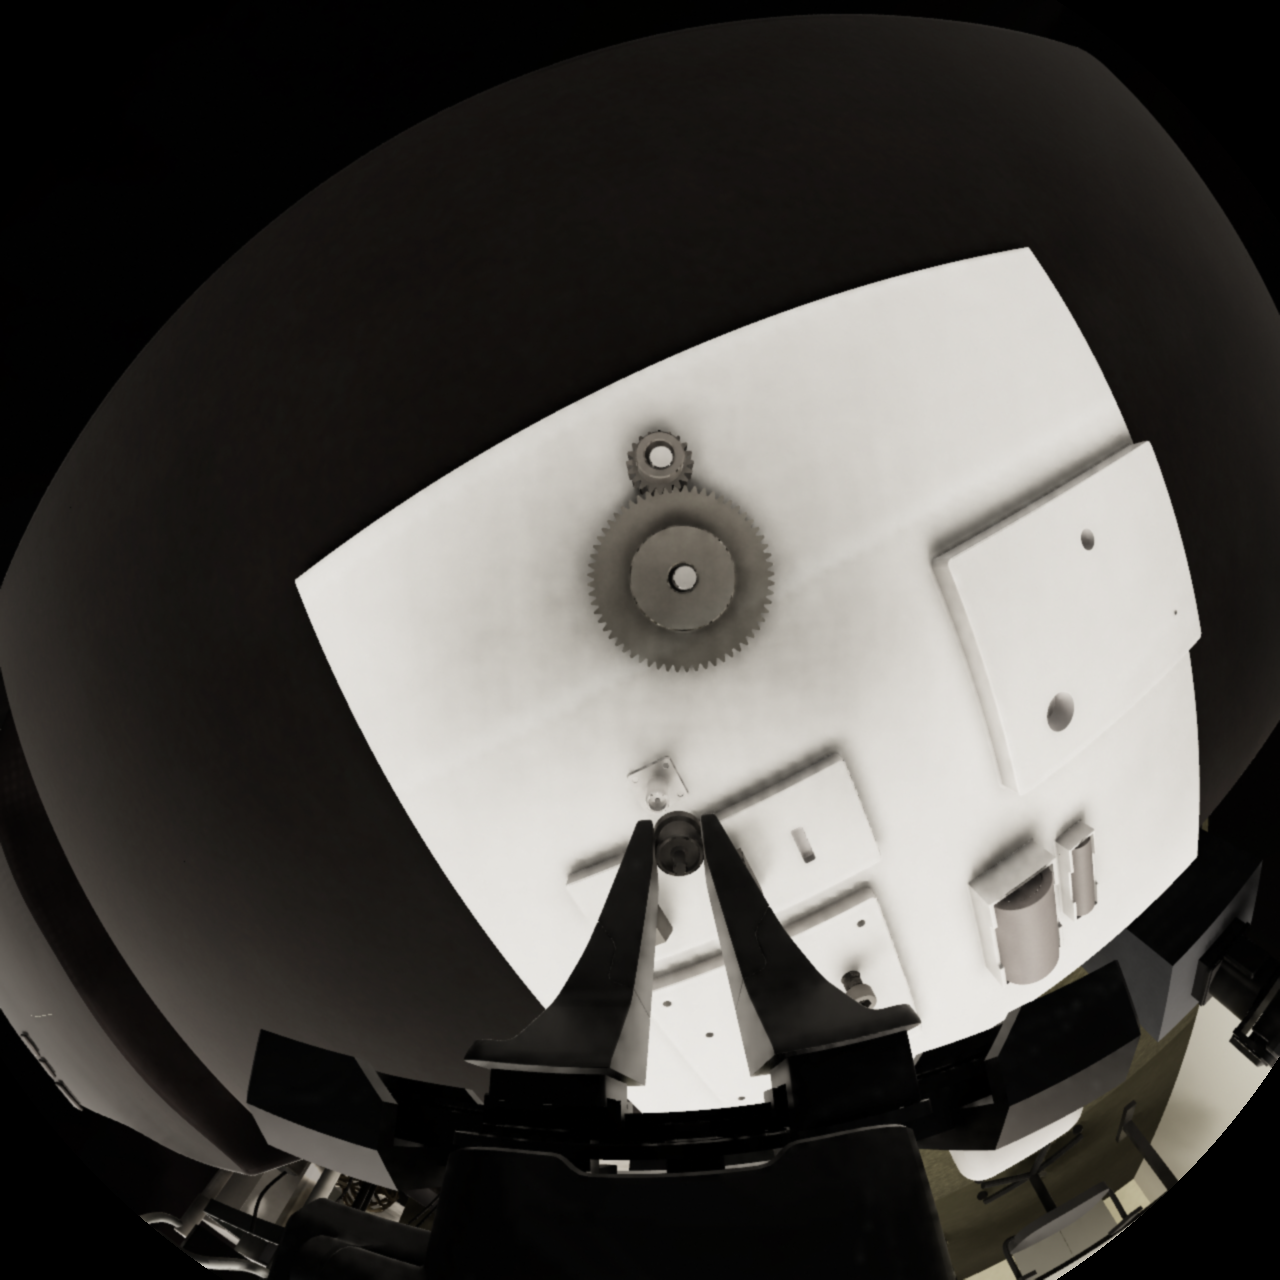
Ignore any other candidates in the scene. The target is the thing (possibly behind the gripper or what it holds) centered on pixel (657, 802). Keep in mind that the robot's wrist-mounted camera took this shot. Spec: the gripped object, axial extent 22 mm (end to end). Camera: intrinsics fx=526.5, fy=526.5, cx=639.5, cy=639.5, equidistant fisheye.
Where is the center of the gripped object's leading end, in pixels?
(678, 832)
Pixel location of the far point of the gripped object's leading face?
(678, 853)
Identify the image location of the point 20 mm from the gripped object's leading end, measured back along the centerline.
(680, 865)
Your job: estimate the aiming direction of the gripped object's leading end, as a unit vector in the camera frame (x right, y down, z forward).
[0.04, -0.10, 0.99]
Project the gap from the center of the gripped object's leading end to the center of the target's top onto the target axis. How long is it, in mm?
25 mm
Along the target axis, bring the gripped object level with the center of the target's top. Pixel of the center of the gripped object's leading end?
(676, 800)
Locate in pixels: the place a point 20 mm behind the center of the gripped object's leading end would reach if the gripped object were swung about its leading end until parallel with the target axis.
(680, 864)
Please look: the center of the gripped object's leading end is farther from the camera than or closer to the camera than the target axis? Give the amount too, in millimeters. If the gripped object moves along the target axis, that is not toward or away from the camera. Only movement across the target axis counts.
Closer, 1 mm
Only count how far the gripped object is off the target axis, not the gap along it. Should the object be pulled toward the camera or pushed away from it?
pushed
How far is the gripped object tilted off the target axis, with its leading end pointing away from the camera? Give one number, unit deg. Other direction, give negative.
-0.4
